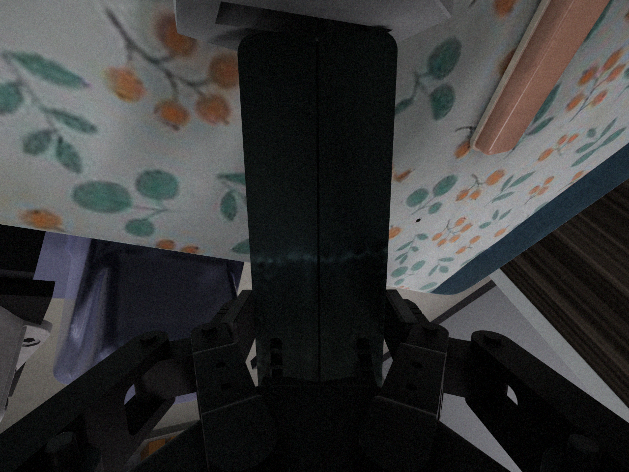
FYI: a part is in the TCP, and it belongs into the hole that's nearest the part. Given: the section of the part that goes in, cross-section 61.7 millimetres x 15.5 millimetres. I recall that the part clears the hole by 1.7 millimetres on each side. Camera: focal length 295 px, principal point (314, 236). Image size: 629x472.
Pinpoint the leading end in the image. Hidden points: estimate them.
(317, 40)
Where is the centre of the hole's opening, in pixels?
(307, 26)
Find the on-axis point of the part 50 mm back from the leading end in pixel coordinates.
(318, 167)
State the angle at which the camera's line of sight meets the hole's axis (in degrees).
72 degrees
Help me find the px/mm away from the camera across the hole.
1.0
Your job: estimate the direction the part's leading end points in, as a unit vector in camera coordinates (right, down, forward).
[-0.01, -0.97, -0.23]
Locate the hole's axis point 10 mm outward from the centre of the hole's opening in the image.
(307, 56)
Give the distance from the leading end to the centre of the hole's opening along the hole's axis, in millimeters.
2.6 mm
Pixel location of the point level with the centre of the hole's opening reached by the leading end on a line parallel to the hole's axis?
(317, 33)
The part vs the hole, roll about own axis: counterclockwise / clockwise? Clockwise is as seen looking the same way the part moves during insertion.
Counterclockwise
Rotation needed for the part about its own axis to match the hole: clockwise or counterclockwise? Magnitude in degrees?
Clockwise, 25 degrees
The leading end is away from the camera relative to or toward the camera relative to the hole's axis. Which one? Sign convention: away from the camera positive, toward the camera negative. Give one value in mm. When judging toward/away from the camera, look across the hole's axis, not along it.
7.0
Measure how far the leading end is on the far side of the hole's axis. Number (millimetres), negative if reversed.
7.0
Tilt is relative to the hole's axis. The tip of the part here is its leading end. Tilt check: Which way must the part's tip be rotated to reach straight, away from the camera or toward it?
The tip must be rotated 4° toward the camera.
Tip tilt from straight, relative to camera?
4° away from the camera.
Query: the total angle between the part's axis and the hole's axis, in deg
4 degrees
